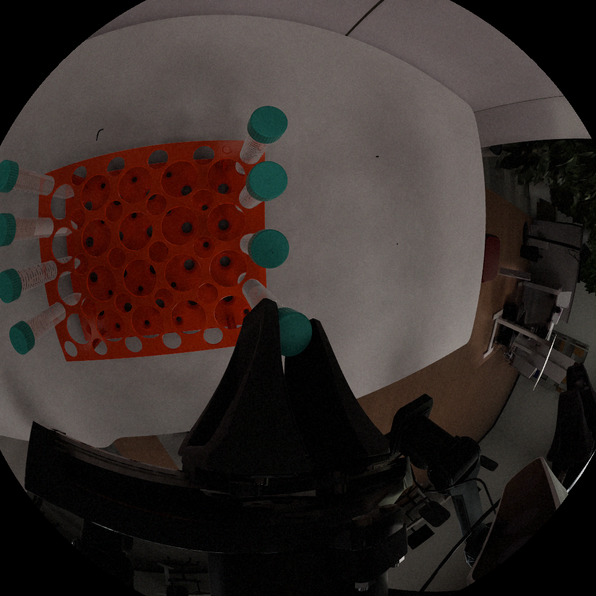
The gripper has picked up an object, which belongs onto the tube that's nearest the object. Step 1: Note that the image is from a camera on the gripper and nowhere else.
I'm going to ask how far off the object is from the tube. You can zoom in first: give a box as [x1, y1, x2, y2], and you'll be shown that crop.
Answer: [220, 280, 320, 380]
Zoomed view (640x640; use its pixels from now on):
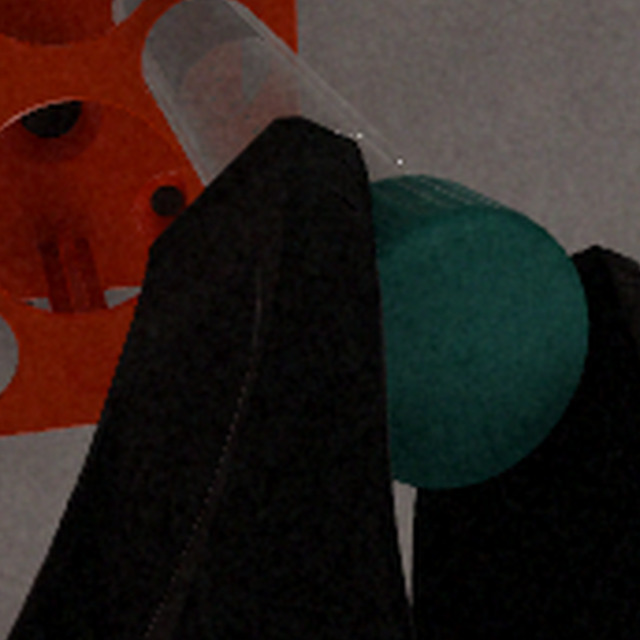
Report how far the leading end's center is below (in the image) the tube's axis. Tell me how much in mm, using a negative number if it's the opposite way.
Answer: 0
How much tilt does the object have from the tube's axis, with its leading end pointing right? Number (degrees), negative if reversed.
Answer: -8
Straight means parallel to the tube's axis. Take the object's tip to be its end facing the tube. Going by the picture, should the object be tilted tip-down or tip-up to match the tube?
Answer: tip-up
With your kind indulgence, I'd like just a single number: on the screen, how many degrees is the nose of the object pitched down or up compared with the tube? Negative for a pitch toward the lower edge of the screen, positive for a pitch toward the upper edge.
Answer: -6°
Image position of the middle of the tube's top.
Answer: [330, 215]
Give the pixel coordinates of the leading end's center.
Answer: [401, 312]
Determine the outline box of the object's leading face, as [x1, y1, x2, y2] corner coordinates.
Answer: [267, 173, 524, 445]
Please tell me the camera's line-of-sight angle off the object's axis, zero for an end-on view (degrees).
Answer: 30
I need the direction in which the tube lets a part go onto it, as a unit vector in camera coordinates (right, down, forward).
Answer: [-0.35, -0.27, 0.90]
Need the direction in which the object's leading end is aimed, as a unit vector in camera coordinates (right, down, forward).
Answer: [-0.49, -0.15, 0.86]
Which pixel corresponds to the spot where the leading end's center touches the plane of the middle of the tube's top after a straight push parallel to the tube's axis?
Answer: [329, 220]
